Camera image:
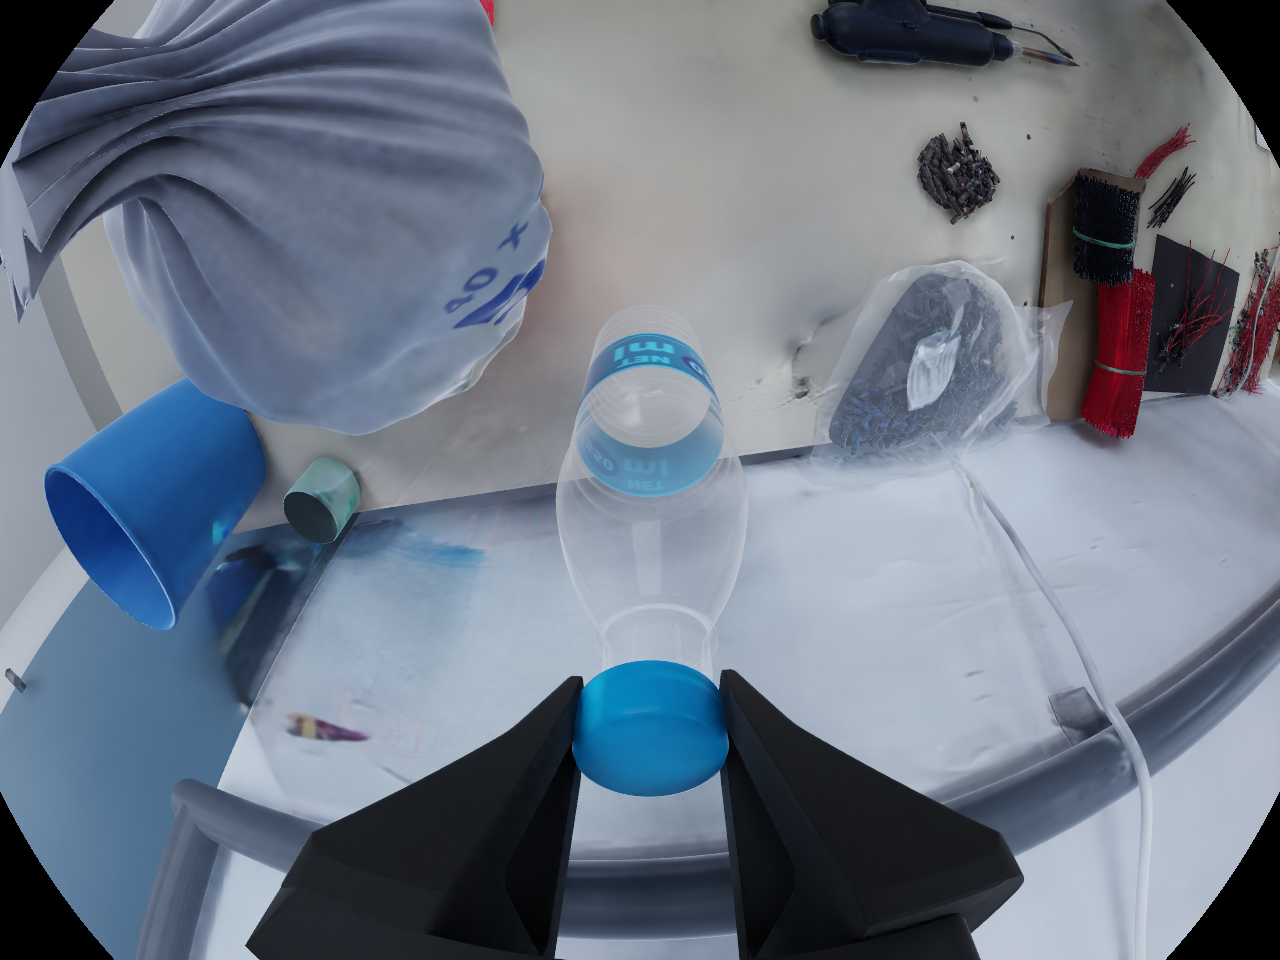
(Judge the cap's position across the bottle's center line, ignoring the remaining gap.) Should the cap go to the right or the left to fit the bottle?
It should go to the right.
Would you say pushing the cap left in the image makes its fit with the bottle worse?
Yes
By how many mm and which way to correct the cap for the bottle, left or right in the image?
1.8 mm right
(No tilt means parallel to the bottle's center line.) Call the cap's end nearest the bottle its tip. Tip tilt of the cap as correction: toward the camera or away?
As correction, the tip should be tilted 14° toward the camera.
